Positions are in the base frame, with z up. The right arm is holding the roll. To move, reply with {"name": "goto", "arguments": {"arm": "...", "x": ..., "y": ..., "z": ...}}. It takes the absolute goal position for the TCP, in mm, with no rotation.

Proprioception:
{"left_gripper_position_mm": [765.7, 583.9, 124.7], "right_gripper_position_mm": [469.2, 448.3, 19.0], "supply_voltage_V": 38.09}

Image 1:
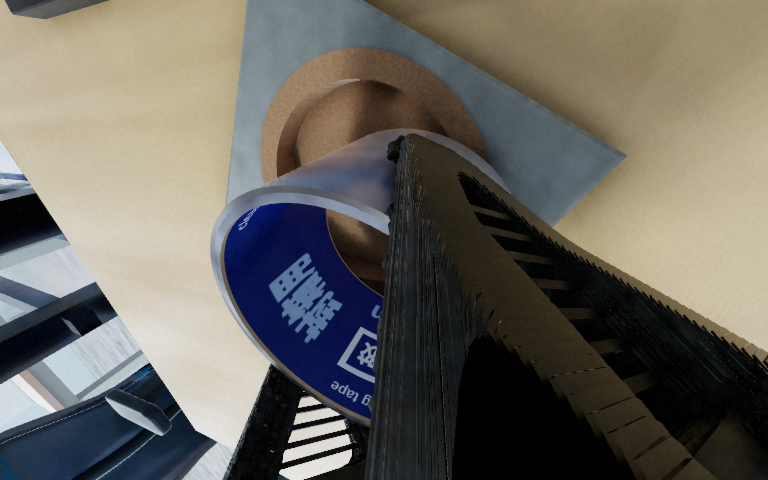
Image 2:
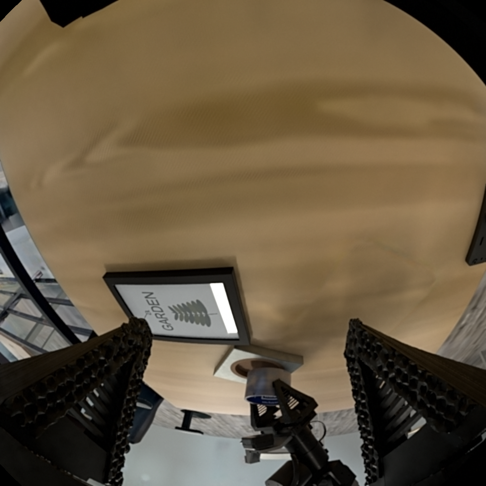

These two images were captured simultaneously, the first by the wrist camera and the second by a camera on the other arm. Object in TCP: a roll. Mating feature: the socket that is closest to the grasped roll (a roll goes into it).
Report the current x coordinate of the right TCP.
469.2 mm
